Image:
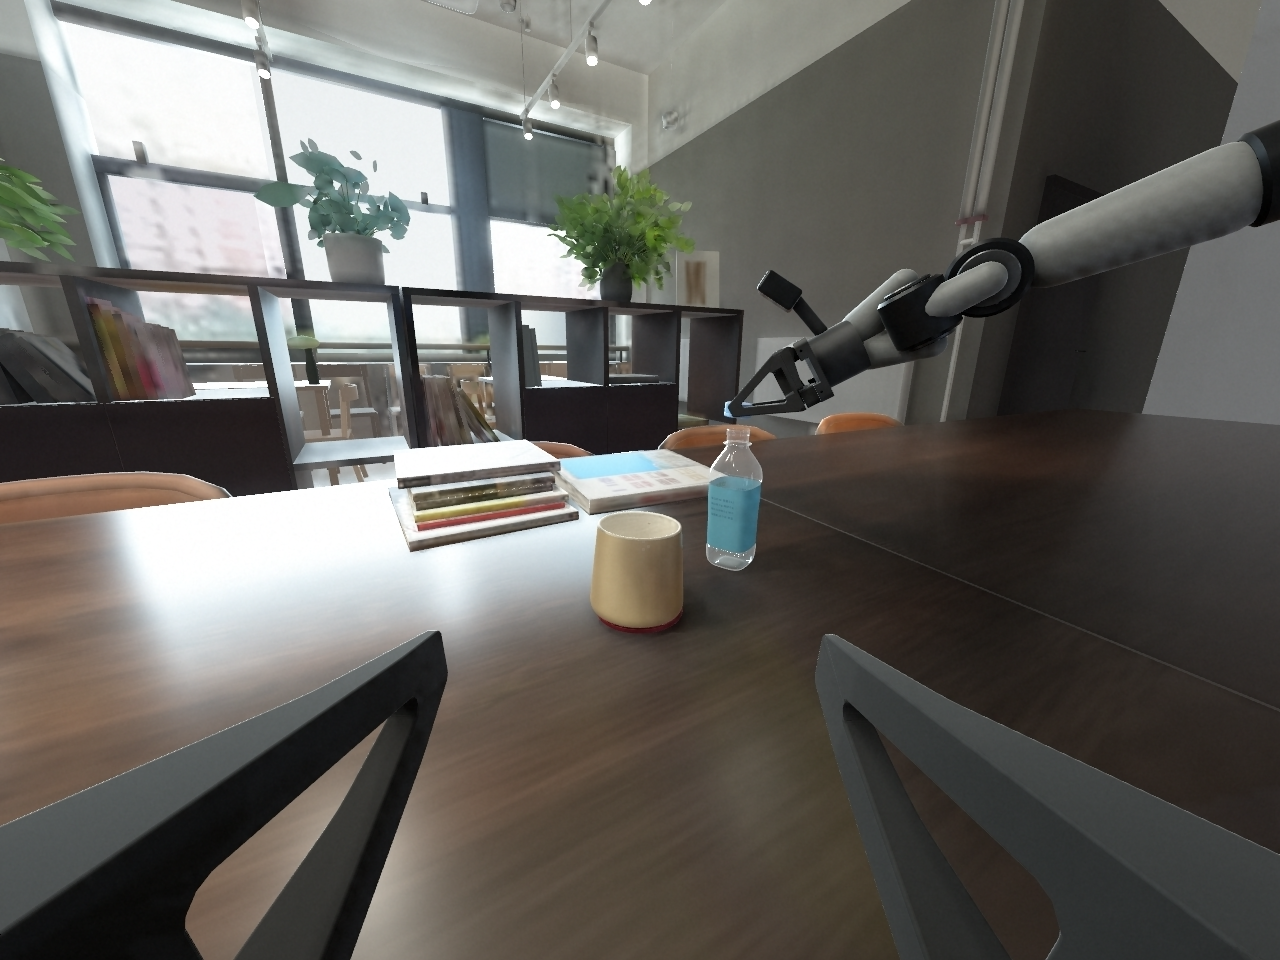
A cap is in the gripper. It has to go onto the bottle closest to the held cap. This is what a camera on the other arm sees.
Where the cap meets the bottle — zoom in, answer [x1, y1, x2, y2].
[690, 370, 790, 470]
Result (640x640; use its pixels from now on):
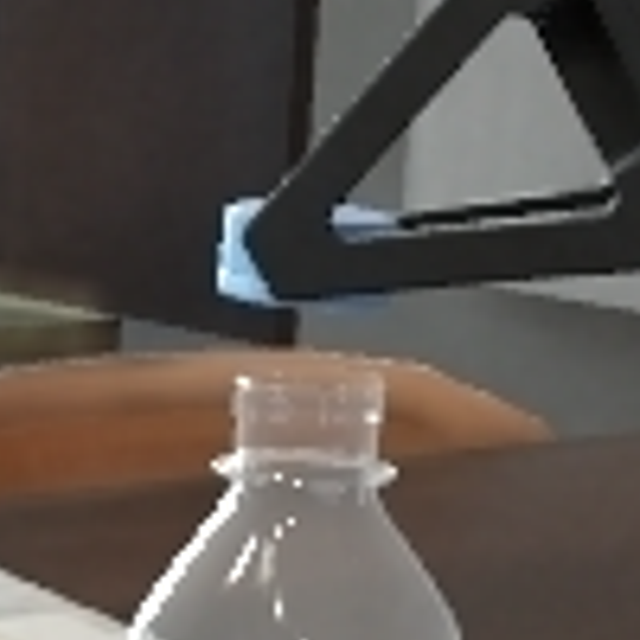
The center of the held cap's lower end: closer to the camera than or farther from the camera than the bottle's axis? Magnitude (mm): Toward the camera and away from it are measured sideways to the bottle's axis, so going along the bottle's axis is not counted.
Can't tell exactly from this view: probably between 6 mm closer and 24 mm farther. I'd look again from closer, or from another side.
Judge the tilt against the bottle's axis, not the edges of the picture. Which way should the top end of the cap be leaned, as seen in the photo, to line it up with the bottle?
Left
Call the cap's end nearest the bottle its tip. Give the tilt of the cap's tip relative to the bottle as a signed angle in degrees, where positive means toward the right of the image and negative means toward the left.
-3.6°
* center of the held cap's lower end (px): [303, 298]
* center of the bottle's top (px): [310, 379]
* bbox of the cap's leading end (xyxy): [217, 284, 389, 312]
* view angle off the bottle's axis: 81.0 degrees
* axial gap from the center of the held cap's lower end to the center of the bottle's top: 14 mm
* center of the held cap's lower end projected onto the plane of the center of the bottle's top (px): [298, 373]
